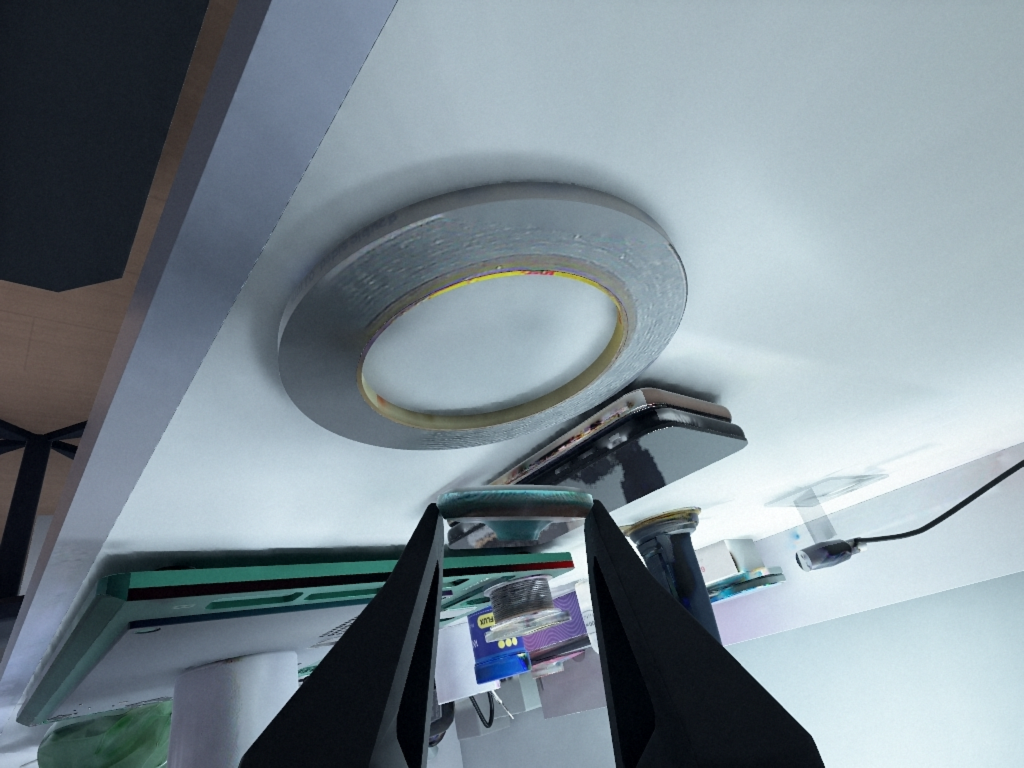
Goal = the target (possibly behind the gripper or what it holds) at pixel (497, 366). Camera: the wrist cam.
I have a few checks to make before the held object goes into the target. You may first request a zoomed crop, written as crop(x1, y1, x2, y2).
crop(220, 110, 780, 670)
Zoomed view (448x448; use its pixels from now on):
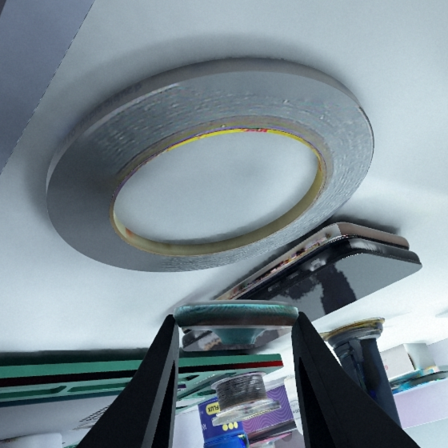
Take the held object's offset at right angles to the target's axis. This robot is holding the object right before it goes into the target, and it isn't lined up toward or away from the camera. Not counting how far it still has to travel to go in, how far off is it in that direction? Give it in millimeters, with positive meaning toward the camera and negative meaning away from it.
-9 mm
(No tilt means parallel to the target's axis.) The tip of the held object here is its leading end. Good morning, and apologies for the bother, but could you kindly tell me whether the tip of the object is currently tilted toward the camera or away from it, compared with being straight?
Toward
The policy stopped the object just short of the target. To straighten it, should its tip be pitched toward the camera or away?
Its tip should be pitched away from the camera.
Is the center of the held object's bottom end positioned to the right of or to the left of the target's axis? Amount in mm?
Left, 4 mm
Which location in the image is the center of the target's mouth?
[221, 205]
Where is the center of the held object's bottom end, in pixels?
[235, 303]
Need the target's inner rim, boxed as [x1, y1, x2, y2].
[113, 132, 322, 255]
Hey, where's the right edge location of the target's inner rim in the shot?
[322, 179]
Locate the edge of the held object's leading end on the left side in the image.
[177, 303]
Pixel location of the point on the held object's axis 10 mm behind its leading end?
[235, 332]
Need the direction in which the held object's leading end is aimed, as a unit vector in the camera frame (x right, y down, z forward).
[-0.01, -0.96, 0.28]
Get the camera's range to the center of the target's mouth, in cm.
15.6 cm
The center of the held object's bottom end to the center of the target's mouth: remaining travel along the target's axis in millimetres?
35 mm
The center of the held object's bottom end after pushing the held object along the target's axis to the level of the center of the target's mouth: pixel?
[214, 219]
